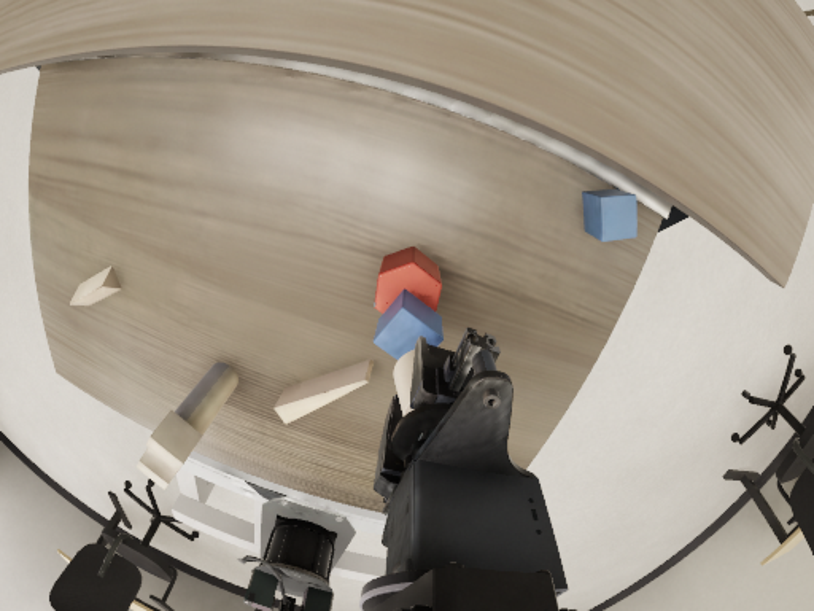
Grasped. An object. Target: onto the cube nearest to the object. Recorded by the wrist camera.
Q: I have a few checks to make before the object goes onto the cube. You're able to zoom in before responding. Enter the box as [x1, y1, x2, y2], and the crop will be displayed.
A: [340, 270, 520, 450]
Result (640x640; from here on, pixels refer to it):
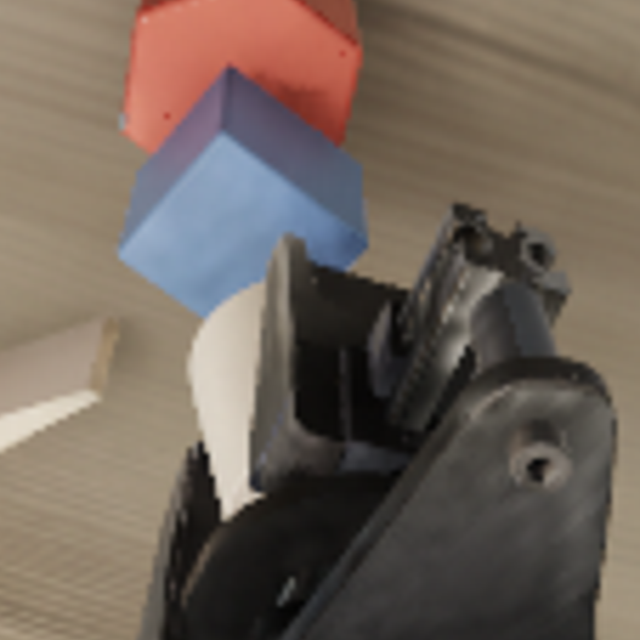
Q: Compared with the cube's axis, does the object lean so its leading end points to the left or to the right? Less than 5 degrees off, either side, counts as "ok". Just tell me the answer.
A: Left
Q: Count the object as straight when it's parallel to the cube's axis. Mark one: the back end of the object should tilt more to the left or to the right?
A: left
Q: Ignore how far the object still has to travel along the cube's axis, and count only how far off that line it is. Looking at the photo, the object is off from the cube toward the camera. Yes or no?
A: No
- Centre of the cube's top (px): [242, 253]
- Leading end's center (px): [292, 359]
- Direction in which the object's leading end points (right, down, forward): [-0.19, -0.48, 0.86]
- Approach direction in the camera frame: [0.03, -0.41, 0.91]
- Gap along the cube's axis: 24.4 mm
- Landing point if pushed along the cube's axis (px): [292, 269]
